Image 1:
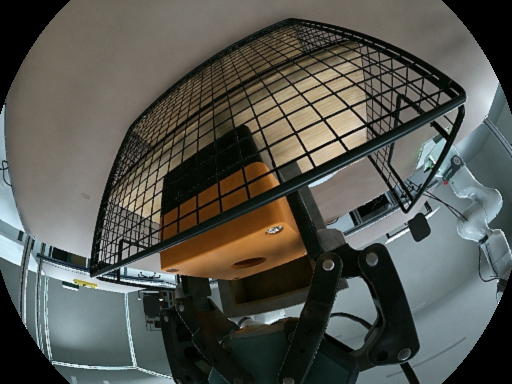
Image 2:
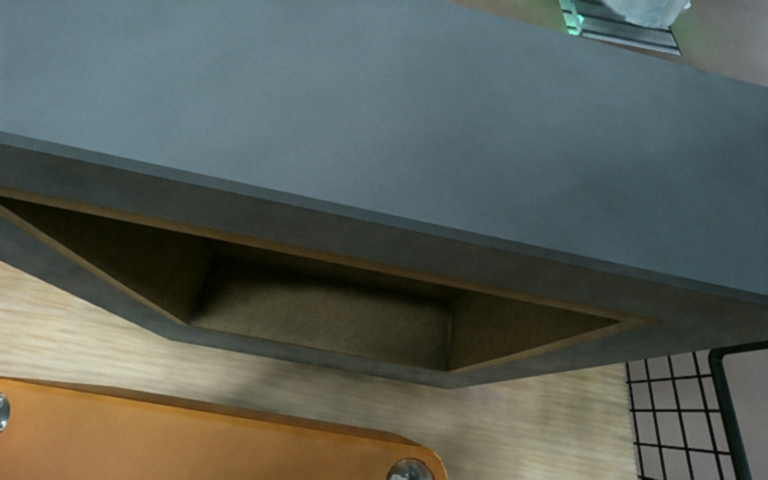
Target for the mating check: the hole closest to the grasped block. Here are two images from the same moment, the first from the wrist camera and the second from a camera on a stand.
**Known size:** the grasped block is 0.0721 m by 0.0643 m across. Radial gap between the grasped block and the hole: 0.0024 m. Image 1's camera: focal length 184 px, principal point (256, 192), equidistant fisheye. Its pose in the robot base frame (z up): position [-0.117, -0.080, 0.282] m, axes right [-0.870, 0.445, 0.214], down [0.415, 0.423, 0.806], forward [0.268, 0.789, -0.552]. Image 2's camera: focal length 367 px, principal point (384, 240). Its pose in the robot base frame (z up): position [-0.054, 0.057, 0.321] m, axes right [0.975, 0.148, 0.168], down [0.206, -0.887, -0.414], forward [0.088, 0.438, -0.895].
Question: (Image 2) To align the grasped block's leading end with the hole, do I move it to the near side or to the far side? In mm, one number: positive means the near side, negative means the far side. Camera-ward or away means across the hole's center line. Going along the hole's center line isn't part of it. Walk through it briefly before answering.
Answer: Image 2: leading end at (255, 409), hole at (322, 323)
Image 1: leading end at (262, 231), hole at (264, 259)
Let g be the gap along the axis, d the offset away from image 2's camera, and s the offset to the right in image 2
s ≈ -9.3 mm
In image 2 it looks 21.3 mm out along the axis: 0.98 g + 0.2 d + 0.01 s = 21.3
In image 1 it looks -22.1 mm across the axis (down is positive): -0.9 d + 0.44 s = -22.1
Solving: g = 17.7 mm, d = 20.0 mm
Answer: 20.0
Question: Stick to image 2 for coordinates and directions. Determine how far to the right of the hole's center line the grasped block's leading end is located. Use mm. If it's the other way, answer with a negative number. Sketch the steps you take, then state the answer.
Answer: Leading end at (255, 409), hole at (322, 323)
Gap along the axis ≈ 17.7 mm
Pushed straight in, it lands at (277, 331)
Its miss has a component of 42.0 px left
Scale that way ≈ 4.53 px/mm
Offset = 42.0 / 4.53 = 9.3 mm
Answer: -9.3
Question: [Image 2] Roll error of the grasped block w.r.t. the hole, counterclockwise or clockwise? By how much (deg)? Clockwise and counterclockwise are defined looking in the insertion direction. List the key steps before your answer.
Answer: Across its leading end, its midline runs from (99, 383) to (404, 434)
Matched to the hole, that would run from (96, 383) to (404, 434)
So it's rolled about 2° counterclockwise
Answer: counterclockwise, 2 degrees
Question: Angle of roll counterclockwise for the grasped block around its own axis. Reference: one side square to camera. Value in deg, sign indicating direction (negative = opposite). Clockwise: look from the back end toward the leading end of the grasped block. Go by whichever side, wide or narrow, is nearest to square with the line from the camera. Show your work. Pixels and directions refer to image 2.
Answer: Across its leading end, its midline runs from (99, 383) to (404, 434)
Square to the camera, that would run from (85, 382) to (398, 432)
So it's rolled about 10° counterclockwise
Answer: 10
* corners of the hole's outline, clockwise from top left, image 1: (223, 238), (292, 210), (317, 283), (236, 304)
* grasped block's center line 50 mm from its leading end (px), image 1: (227, 211)
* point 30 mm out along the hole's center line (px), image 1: (248, 255)
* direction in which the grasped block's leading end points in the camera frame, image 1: [0.45, 0.42, 0.79]
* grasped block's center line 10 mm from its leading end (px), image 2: (241, 460)
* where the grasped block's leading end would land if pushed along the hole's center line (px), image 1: (270, 236)
